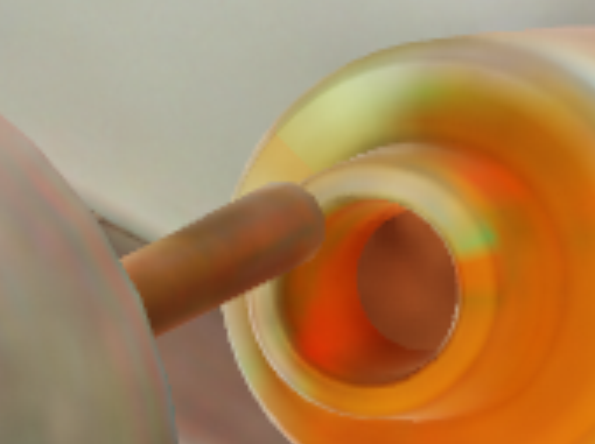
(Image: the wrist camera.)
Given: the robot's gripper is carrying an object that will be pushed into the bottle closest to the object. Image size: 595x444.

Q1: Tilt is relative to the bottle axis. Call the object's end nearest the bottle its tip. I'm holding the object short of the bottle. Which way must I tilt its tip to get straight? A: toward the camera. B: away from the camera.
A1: A
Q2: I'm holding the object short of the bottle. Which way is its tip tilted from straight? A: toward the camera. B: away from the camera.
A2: B
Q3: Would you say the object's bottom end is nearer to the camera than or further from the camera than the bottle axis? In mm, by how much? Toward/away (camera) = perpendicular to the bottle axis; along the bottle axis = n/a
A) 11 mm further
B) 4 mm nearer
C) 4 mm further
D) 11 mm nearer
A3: C
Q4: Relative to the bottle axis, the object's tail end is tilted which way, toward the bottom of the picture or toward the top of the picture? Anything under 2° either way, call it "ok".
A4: down
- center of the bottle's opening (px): (366, 290)
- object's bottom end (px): (286, 224)
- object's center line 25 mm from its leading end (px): (187, 266)
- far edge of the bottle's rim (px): (279, 302)
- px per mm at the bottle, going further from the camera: 12.1
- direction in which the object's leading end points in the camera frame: [0.31, -0.17, 0.93]
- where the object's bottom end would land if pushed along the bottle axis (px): (305, 222)
